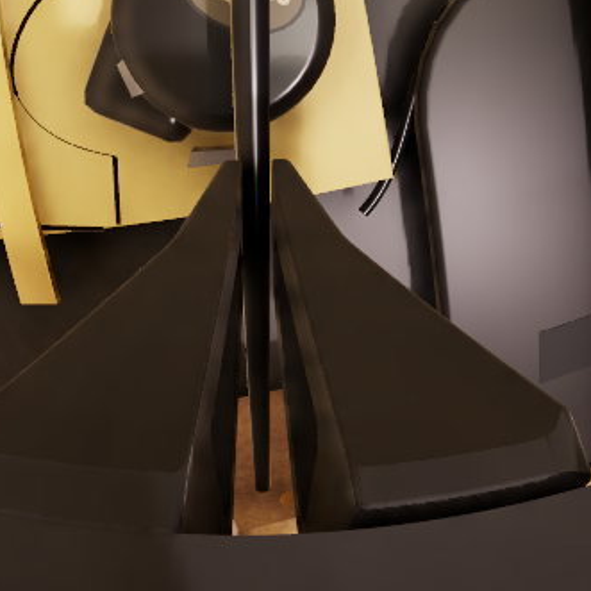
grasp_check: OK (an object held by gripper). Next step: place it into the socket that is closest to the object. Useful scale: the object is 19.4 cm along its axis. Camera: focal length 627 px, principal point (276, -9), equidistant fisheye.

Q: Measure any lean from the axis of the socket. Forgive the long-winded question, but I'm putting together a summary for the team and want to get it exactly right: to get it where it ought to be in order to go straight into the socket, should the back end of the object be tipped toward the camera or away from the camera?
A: Away
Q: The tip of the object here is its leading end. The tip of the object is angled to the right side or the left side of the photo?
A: It is angled to the left side.
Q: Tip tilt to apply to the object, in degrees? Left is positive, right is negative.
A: -4°
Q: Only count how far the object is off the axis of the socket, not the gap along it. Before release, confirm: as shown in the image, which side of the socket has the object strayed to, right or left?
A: Left
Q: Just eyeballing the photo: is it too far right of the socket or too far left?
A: It's too far left.
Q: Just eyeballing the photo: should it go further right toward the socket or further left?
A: It should go further right.
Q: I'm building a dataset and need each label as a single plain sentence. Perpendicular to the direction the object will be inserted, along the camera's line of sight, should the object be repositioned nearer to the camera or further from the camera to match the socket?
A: It should be repositioned nearer to the camera.
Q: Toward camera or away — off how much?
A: 2.8 mm away from the camera.
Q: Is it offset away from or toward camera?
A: Away
